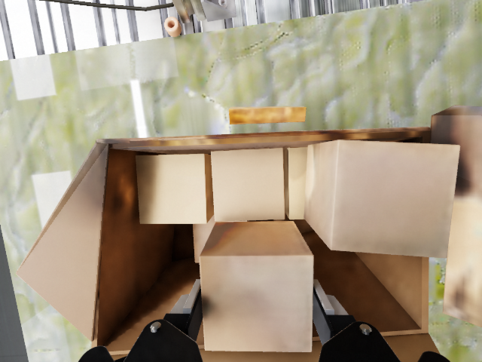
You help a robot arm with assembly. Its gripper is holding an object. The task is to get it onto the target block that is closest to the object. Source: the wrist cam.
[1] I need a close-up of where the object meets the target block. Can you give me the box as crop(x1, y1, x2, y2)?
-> crop(160, 162, 360, 362)
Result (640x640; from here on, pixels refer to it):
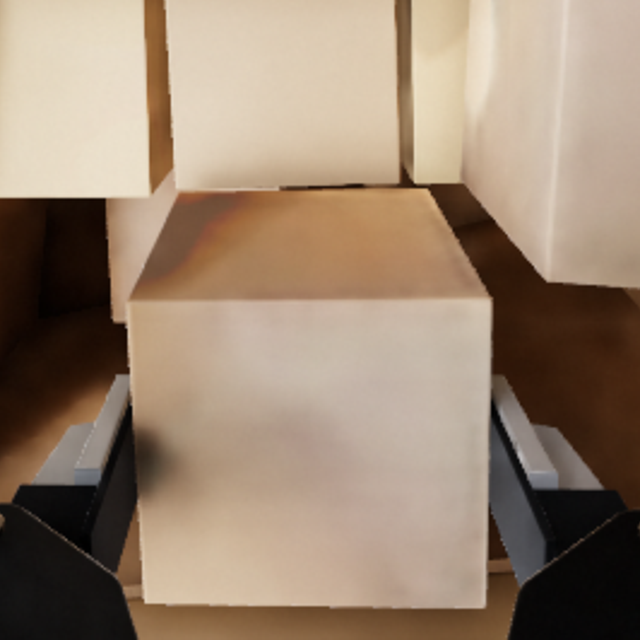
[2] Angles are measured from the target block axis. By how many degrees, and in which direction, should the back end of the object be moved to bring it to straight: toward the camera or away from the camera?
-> 3°, toward the camera
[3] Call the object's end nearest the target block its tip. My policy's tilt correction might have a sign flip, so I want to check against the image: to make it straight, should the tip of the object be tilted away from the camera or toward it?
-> The tip should be tilted away from the camera.
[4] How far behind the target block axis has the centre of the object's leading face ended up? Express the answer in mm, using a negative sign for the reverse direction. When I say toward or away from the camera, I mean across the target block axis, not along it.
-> -11.7
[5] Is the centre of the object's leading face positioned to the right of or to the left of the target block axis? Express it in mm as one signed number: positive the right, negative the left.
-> 33.7
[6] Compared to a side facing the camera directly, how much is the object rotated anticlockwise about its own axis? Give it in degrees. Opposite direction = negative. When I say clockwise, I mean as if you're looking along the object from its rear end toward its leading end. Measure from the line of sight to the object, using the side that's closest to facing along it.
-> -1
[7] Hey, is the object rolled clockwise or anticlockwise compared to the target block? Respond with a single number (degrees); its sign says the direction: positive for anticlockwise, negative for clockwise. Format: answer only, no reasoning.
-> -1
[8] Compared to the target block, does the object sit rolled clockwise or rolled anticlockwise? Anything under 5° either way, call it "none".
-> none
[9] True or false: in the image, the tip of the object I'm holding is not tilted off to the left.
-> False
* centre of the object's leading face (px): (304,301)
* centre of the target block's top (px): (194,242)
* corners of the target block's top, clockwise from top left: (101,161), (281,157), (286,323), (111,324)
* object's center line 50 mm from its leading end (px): (309,439)
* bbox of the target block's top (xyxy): [101, 157, 286, 324]
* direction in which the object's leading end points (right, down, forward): [0.04, -0.15, 0.99]
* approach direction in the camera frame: [0.06, -0.09, 0.99]
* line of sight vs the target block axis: 21°
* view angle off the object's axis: 28°
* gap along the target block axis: 50.4 mm
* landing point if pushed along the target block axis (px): (304,233)
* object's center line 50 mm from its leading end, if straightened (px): (303,423)
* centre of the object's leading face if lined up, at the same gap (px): (162,312)
